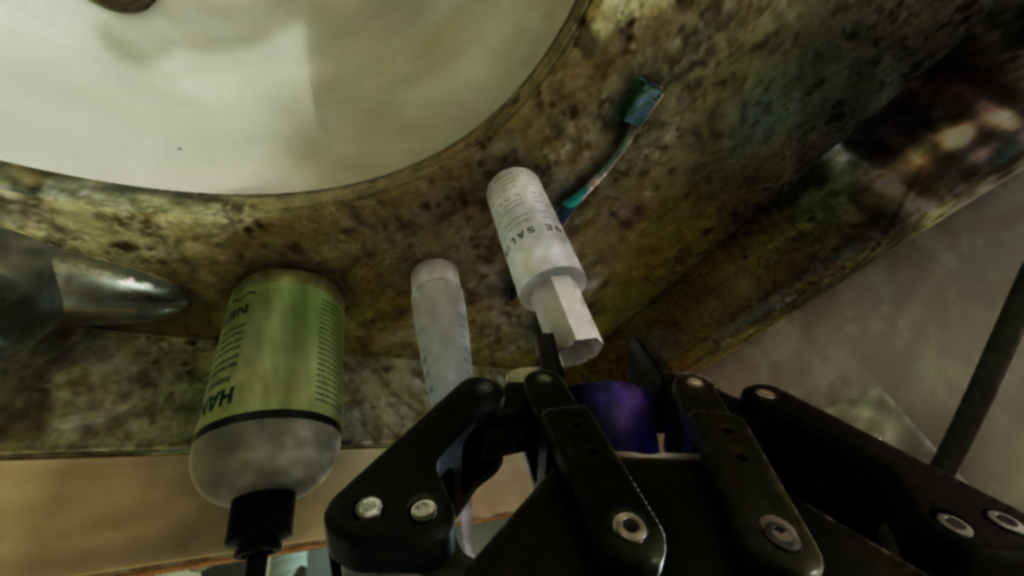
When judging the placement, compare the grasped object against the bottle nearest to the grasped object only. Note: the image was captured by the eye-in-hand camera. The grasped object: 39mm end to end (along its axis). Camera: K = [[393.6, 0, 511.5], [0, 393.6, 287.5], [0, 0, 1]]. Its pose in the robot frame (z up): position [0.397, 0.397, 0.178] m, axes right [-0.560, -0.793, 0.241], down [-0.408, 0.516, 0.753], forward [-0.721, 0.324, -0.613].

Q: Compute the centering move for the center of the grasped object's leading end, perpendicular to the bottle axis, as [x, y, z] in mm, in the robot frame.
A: [-11.5, 4.8, 0.0]

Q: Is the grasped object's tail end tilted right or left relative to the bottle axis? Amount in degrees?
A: 15.7 degrees left

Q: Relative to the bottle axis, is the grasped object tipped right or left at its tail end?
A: Left

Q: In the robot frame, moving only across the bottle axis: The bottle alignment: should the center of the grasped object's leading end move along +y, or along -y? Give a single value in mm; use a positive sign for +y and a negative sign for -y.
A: 5

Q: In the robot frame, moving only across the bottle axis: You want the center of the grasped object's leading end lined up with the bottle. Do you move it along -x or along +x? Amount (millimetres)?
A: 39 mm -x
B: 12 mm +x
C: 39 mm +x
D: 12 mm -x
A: D

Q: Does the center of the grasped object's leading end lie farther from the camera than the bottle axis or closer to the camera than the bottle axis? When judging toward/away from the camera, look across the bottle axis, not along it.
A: Closer

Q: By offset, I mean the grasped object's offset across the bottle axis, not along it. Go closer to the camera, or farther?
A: Farther.

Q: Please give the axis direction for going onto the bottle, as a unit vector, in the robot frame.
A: [0.00, 0.00, -1.00]

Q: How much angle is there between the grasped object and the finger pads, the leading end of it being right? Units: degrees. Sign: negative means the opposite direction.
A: 0.6
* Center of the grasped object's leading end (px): (600, 399)
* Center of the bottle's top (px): (578, 353)
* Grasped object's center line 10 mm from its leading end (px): (603, 426)
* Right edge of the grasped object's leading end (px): (650, 395)
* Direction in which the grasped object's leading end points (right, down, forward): [0.03, -0.80, 0.60]
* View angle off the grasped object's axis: 69.1 degrees
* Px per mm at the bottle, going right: 2.3
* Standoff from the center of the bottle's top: 27 mm
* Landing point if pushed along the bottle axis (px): (576, 339)
